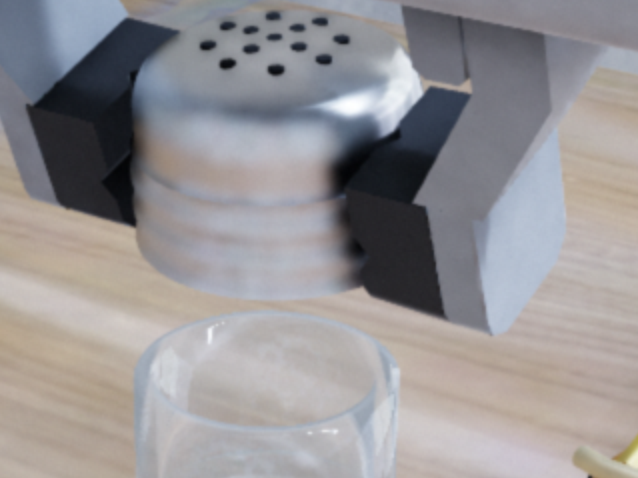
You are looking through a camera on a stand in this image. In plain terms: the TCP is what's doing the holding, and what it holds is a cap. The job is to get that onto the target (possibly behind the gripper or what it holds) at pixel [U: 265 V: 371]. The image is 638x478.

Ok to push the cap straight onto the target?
Not yet. Swing the cap's top 2.2° right and 4.3° away from the camera, pivoting on its leading end. Move the cap 1.9 mm left and 3.4 mm towards the camera. Then slide it straight on.
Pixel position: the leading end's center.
(282, 224)
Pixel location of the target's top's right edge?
(400, 371)
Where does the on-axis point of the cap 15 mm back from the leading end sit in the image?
(277, 101)
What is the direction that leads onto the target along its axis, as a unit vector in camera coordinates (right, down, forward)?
[0.01, 0.91, 0.42]
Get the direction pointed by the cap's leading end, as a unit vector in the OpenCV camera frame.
[0.05, 0.88, 0.48]
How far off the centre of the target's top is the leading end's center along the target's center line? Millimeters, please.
16.6 mm
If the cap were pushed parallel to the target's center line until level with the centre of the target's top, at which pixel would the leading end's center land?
(282, 356)
